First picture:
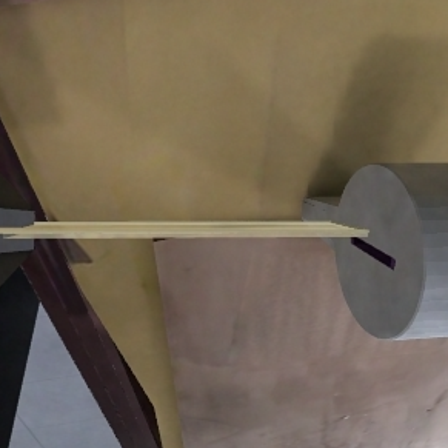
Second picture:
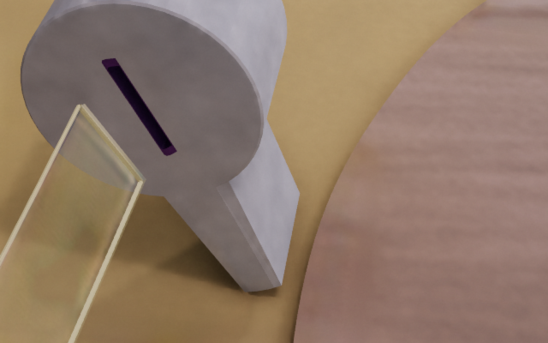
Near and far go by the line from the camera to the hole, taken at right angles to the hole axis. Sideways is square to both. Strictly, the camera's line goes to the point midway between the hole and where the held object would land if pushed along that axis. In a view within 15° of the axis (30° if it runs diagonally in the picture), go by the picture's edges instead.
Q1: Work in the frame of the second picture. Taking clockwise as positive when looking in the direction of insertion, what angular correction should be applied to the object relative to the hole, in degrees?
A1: 7°

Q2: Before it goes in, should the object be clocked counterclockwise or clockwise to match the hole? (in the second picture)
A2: clockwise

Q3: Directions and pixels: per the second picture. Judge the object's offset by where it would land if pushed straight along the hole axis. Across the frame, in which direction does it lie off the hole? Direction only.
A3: left

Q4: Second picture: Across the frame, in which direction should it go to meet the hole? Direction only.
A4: right

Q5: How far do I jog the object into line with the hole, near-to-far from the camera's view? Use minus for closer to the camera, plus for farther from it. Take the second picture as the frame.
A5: -8 mm
